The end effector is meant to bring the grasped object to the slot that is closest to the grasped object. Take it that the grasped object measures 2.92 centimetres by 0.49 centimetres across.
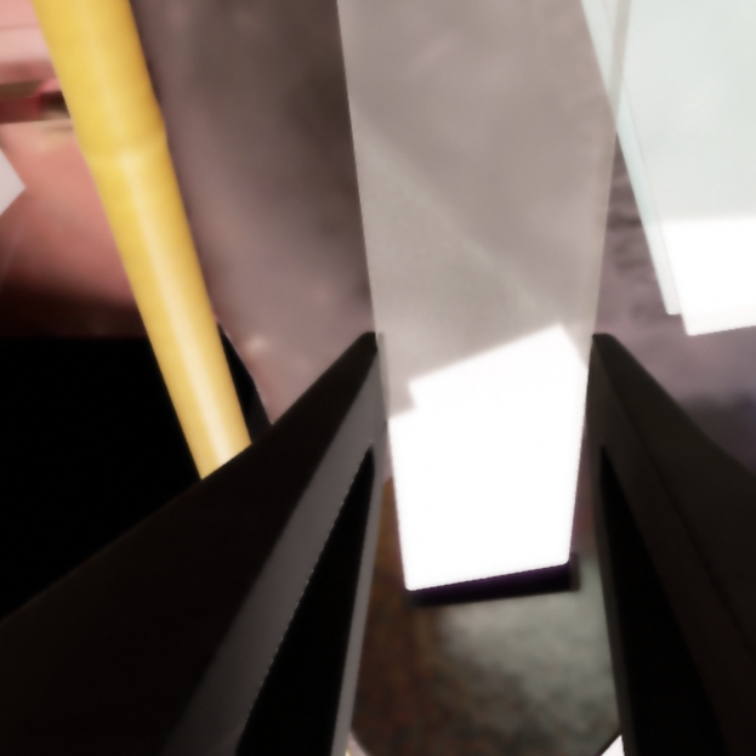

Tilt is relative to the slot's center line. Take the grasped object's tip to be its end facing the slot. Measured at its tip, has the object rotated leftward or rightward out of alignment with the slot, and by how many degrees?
Leftward, 17°

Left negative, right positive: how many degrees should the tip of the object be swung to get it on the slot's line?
17°

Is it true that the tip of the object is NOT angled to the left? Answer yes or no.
no

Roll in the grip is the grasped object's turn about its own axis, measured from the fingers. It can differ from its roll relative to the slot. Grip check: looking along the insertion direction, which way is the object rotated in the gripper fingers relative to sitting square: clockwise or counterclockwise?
Counterclockwise

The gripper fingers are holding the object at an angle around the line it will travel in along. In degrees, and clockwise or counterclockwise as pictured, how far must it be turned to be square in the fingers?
10 degrees, clockwise

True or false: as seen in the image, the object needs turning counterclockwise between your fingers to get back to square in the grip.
False

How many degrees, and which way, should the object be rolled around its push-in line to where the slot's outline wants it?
11° clockwise.

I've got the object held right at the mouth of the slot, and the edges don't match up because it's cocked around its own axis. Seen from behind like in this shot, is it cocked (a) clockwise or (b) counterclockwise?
b

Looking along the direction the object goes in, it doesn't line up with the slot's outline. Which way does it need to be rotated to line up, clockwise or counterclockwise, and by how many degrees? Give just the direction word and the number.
clockwise 11

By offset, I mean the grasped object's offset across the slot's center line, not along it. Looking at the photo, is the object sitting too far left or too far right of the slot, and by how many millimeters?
Too far right, 1.6 mm

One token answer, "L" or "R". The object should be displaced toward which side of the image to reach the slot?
L

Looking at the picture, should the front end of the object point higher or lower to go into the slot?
higher

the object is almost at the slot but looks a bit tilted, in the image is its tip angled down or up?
its tip is angled down.
